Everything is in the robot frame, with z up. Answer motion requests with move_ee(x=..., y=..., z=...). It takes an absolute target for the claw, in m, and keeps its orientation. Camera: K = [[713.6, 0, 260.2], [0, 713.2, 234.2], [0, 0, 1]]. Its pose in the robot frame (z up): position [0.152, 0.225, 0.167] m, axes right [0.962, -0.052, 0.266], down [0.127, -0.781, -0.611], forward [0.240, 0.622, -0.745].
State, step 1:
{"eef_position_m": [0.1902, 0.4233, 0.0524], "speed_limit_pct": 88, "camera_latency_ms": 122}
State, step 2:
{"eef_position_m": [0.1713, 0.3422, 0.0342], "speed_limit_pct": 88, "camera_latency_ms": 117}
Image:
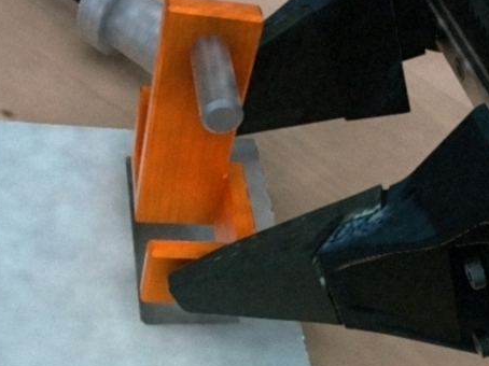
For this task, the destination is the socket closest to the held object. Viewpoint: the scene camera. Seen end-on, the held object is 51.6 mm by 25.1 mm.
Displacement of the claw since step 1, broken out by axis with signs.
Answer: [-0.0189, -0.0811, -0.0182]
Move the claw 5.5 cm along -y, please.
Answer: move_ee(x=0.1713, y=0.2872, z=0.0342)
